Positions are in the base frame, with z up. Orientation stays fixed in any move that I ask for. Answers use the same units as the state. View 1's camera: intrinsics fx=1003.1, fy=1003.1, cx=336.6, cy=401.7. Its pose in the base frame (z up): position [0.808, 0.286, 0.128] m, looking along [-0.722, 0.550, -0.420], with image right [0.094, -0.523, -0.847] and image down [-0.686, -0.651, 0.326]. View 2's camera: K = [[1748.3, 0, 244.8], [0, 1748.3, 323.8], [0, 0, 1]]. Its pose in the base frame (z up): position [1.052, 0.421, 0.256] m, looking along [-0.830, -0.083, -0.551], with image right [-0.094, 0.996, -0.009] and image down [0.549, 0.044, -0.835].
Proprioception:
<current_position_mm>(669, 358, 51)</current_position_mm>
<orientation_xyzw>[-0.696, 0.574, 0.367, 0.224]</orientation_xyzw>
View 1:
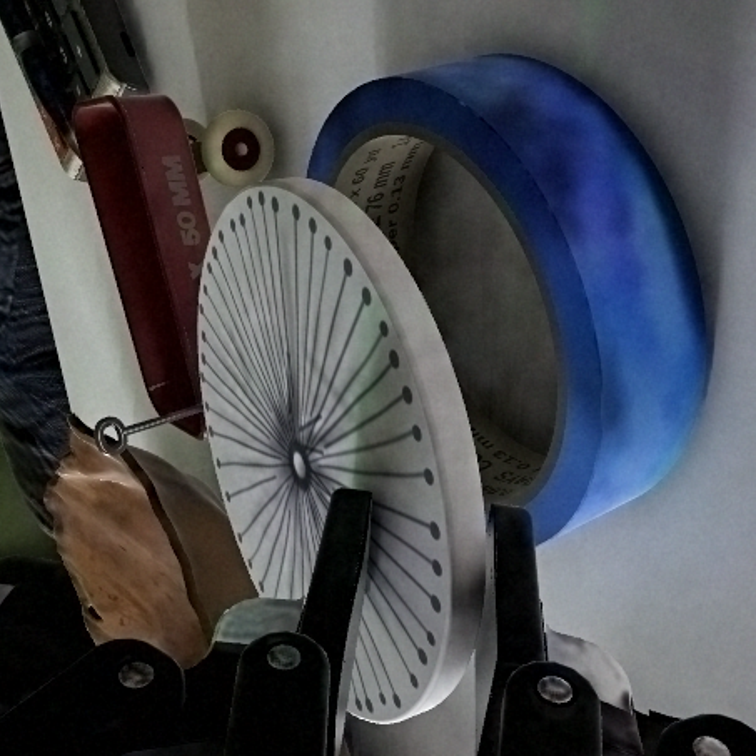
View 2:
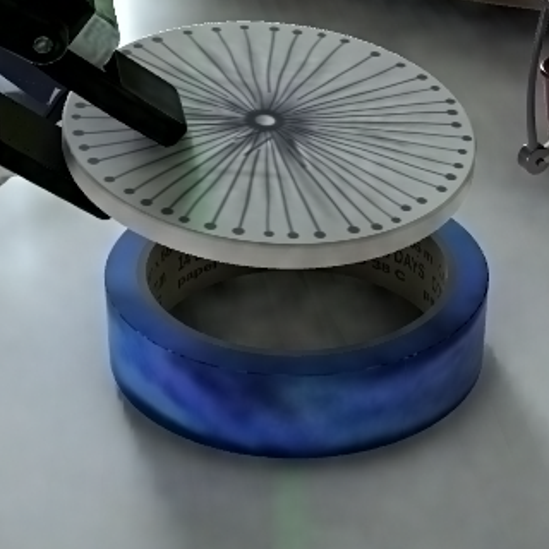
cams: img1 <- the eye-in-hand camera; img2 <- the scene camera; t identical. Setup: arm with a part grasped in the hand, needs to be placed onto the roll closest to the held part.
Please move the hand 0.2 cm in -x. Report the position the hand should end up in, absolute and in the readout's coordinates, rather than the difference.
(667, 358, 51)
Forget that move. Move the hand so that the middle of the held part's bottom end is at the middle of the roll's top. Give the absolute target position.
(684, 366, 26)
